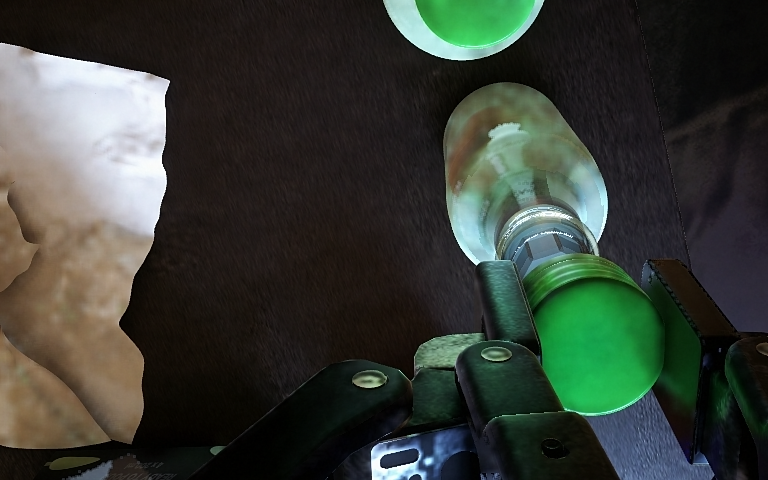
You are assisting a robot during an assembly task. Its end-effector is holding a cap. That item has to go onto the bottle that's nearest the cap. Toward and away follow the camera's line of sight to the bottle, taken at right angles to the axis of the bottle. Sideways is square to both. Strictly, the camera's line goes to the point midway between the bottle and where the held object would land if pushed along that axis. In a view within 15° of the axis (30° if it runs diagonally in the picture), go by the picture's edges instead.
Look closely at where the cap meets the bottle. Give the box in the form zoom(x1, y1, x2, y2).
zoom(420, 150, 730, 460)
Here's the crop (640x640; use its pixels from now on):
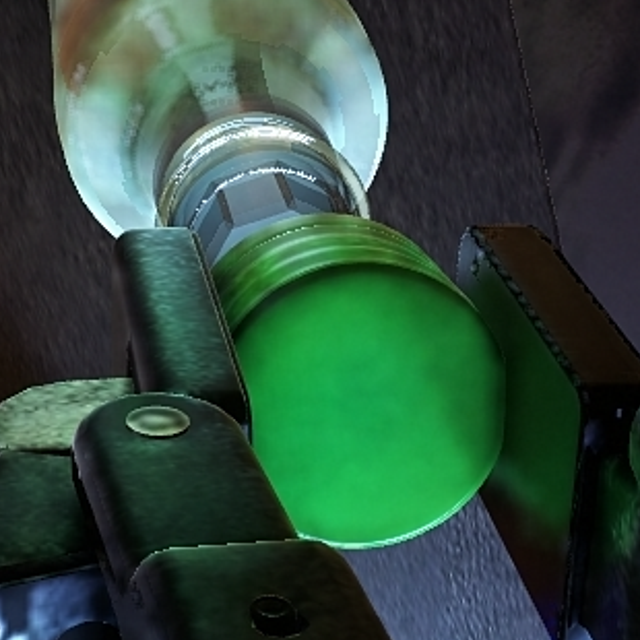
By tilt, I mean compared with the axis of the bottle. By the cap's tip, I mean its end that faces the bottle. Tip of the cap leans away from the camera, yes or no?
Yes
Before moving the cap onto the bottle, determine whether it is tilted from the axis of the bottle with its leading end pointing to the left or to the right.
left
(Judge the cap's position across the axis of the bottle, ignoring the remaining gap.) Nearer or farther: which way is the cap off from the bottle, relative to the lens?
Nearer
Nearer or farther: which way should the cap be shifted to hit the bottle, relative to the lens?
Farther
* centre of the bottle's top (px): (283, 285)
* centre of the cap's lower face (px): (320, 346)
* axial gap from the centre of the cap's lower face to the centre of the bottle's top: 32.7 mm
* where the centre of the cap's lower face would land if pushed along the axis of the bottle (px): (274, 227)
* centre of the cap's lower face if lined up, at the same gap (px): (329, 414)
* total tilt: 7°
